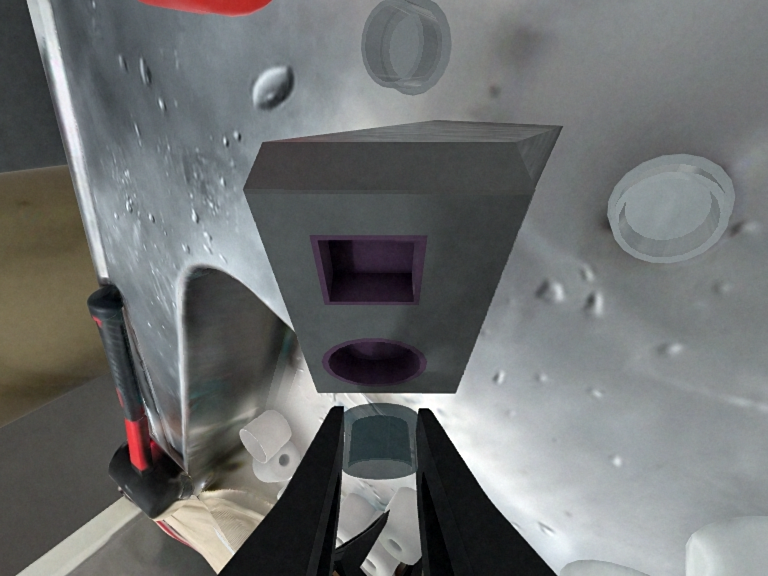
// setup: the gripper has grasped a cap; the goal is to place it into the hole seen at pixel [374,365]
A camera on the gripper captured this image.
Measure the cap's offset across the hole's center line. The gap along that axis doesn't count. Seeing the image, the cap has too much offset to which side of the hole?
The right
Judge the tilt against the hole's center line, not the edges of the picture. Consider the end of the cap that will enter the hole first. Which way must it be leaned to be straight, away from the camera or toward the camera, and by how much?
Toward the camera, 3°
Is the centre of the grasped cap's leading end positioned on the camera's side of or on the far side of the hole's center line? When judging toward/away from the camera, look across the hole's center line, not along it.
Far side
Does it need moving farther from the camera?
No.
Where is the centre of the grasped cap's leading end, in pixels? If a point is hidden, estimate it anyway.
(380, 419)
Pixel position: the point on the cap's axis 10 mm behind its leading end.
(380, 457)
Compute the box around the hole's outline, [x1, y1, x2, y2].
[328, 341, 420, 384]
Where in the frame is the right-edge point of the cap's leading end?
(421, 419)
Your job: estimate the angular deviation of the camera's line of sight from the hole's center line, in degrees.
63
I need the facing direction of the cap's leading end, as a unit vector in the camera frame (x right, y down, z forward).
[-0.01, -0.75, 0.67]
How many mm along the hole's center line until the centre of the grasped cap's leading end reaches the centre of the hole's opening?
9 mm
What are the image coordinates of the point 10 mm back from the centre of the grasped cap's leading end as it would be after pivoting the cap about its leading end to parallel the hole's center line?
(379, 457)
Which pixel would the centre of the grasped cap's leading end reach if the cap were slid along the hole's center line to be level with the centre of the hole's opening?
(380, 389)
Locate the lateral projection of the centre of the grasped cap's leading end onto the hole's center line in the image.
(373, 397)
